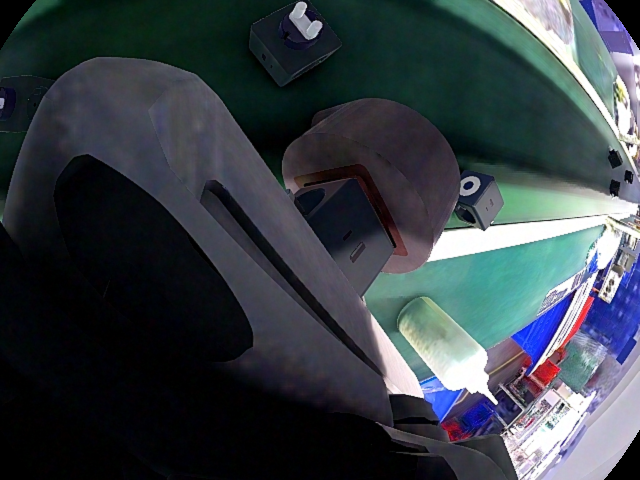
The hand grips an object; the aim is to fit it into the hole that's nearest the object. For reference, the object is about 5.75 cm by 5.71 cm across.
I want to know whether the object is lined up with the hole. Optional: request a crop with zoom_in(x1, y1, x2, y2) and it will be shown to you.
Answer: zoom_in(250, 130, 410, 290)
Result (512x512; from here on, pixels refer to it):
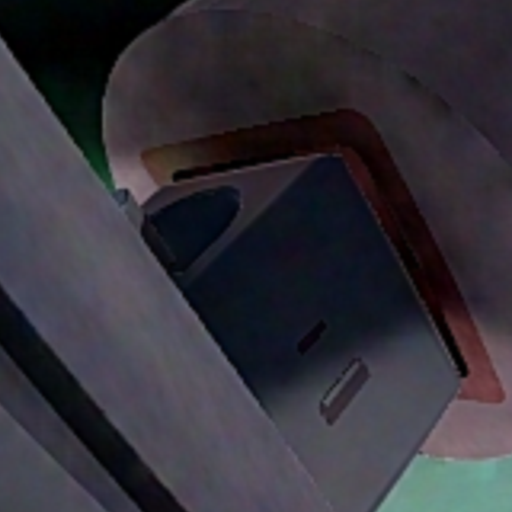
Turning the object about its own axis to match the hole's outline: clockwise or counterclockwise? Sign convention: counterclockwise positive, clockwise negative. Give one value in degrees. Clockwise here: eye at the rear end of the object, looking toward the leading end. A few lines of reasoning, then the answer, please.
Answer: Across its leading end, its midline runs from (246, 166) to (370, 368)
Matched to the hole, that would run from (249, 165) to (367, 368)
So it's rolled about 2° counterclockwise
So: -2
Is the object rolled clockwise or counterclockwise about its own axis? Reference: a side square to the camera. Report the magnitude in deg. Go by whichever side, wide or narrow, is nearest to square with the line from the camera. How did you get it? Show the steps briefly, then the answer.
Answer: Across its leading end, its midline runs from (246, 166) to (370, 368)
Square to the camera, that would run from (215, 187) to (409, 360)
So it's rolled about 30° clockwise
So: Clockwise, 30°
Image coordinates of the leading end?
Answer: (313, 273)
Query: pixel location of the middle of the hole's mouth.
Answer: (315, 270)
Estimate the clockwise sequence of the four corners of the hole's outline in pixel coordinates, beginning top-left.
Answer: (166, 172), (354, 143), (475, 380), (287, 356)
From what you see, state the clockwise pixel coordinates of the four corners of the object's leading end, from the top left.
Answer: (171, 181), (345, 147), (467, 378), (290, 361)
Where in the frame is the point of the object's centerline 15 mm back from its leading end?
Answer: (270, 320)
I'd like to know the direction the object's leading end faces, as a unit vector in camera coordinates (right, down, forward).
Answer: [0.61, -0.67, 0.41]
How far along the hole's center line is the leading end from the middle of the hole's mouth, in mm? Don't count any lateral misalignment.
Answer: 2.4 mm
